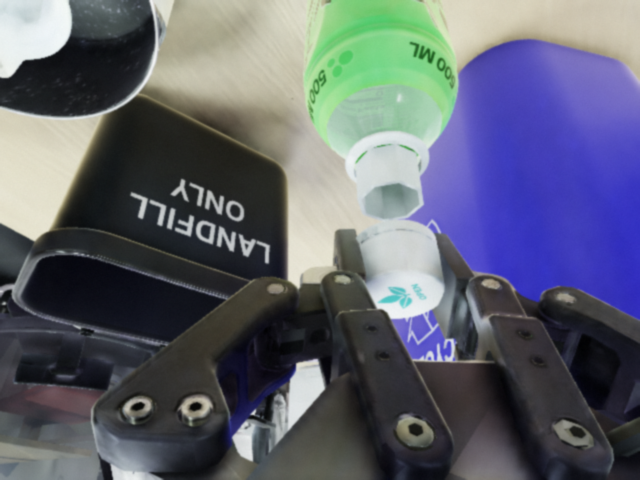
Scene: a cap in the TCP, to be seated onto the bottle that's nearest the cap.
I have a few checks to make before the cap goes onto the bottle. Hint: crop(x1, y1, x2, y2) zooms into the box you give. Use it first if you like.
crop(290, 140, 470, 320)
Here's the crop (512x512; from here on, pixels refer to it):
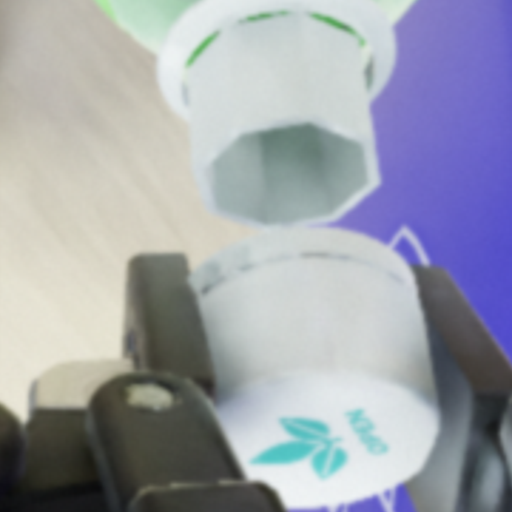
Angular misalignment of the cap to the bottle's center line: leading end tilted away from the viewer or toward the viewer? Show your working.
If it were straight, the cap would be seen about 58° from end-on
It's seen about 52° from end-on
Its rear end leans 58 - 52 = 6° toward the viewer, so its leading end points away from the viewer
Answer: away
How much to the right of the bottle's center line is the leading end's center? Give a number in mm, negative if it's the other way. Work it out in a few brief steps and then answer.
Leading end at [293, 304], bottle at [286, 177]
Gap along the axis ≈ 16.4 mm
Pushed straight on, it lands at [283, 197]
Its miss has a component of 4.6 px to the left
Scale that way ≈ 7.84 px/mm
Offset = 4.6 / 7.84 = 0.6 mm
Answer: -0.6
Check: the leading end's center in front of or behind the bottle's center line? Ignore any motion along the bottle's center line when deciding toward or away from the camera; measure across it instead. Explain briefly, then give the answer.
Leading end at [293, 304], bottle at [286, 177]
Gap along the axis ≈ 16.4 mm
Pushed straight on, it lands at [283, 197]
Its miss has a component of 20.4 px away from the viewer
Scale that way ≈ 4.65 px/mm
Offset = 20.4 / 4.65 = 4.4 mm
Answer: behind
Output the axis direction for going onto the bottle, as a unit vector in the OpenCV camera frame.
[0.01, -0.84, 0.54]
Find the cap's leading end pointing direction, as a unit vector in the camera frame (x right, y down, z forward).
[0.00, -0.78, 0.63]
